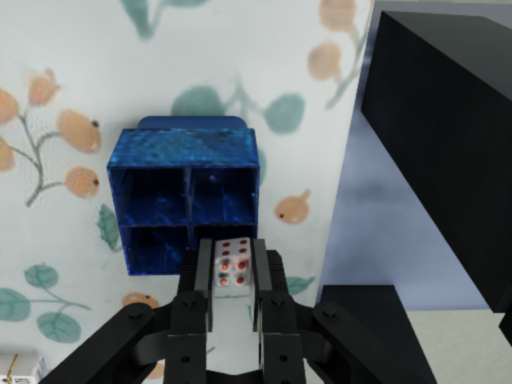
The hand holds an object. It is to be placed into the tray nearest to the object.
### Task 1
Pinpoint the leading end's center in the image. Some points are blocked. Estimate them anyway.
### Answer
[232, 251]

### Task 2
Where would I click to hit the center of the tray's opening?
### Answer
[223, 250]

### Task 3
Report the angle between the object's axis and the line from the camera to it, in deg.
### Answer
32

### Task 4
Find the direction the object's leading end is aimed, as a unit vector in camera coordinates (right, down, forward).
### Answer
[-0.06, -0.42, 0.91]

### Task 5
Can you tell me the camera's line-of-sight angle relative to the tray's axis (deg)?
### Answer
41

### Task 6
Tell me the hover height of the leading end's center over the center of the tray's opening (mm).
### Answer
3

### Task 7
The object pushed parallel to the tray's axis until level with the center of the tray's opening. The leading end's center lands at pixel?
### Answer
[232, 248]

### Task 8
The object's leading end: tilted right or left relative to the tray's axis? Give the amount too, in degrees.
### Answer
0°

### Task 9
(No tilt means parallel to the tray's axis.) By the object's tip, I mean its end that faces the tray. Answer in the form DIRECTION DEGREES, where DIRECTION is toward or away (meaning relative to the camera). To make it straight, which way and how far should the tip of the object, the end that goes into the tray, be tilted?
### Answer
toward 9
